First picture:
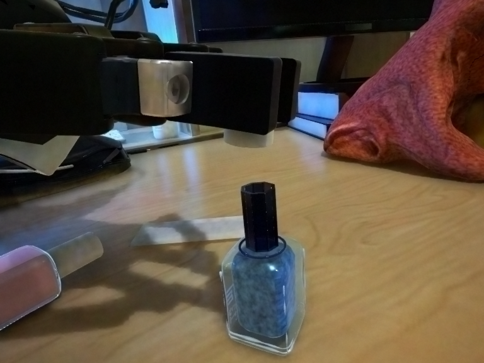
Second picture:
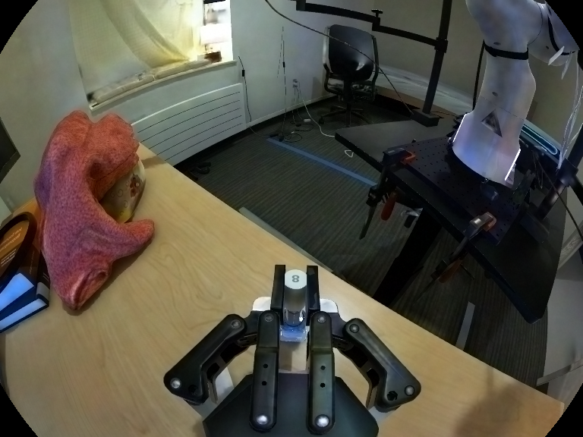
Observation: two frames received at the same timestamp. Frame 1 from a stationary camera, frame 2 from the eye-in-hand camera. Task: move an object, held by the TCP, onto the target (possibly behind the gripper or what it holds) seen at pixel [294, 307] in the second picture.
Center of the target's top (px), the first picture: [258, 187]
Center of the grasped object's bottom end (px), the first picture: [248, 141]
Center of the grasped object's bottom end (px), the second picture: [294, 301]
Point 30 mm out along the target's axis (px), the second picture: [295, 291]
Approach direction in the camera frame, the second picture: [-0.01, 0.70, 0.71]
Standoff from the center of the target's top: 17.4 mm
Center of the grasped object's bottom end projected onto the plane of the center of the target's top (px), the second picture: [293, 310]
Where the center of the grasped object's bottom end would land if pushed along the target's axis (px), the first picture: [251, 186]
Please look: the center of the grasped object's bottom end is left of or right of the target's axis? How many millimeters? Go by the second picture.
Left, 0.3 mm
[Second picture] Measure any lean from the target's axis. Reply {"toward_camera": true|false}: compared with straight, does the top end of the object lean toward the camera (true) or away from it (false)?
{"toward_camera": false}
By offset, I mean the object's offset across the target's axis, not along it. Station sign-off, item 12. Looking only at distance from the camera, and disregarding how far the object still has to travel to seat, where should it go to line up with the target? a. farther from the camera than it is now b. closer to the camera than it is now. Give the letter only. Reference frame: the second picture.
a
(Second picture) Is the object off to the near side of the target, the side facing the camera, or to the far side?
near
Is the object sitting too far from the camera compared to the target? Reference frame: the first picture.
Yes
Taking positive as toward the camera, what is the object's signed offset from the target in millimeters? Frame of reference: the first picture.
-1.5 mm
